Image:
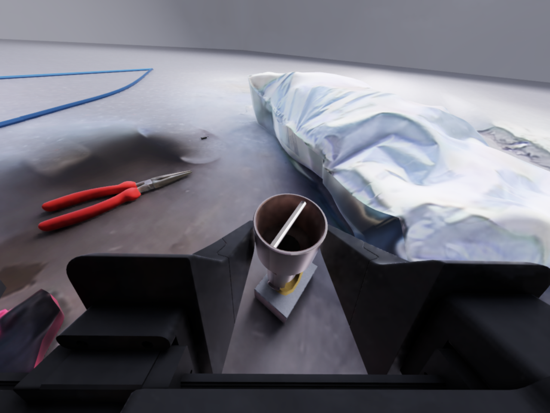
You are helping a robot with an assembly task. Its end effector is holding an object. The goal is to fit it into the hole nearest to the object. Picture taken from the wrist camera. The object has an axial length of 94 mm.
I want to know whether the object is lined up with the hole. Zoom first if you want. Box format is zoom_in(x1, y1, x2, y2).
zoom_in(200, 170, 350, 320)
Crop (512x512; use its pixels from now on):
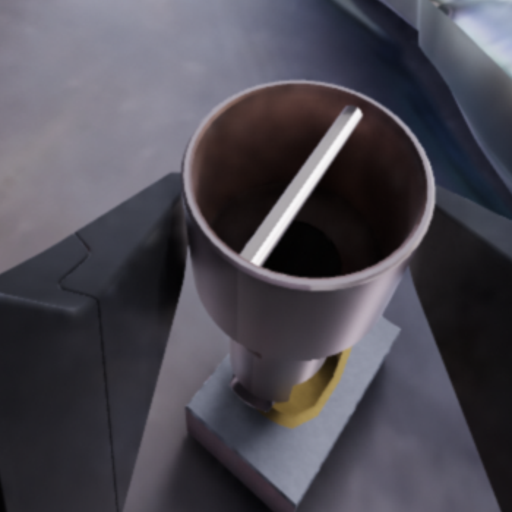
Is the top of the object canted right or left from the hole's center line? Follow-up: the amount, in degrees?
1° left
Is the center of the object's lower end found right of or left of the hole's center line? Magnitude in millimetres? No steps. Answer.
7 mm left
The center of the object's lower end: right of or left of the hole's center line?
Left
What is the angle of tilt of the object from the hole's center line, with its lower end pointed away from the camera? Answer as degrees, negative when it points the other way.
5
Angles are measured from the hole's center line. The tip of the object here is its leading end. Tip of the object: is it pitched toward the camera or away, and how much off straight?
Away, 5°
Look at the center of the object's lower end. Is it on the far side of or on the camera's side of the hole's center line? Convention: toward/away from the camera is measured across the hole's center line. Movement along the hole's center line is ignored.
Camera's side
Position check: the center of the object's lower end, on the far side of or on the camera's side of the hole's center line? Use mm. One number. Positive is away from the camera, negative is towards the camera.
-3
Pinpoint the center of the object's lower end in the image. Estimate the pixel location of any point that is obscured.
[276, 352]
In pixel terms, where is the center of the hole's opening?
[299, 355]
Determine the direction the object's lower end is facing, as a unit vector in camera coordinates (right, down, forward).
[-0.03, 0.65, 0.76]
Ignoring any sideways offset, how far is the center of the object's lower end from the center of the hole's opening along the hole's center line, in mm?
4 mm
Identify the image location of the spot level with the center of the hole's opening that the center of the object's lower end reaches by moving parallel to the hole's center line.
[275, 357]
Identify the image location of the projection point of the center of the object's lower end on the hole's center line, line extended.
[301, 350]
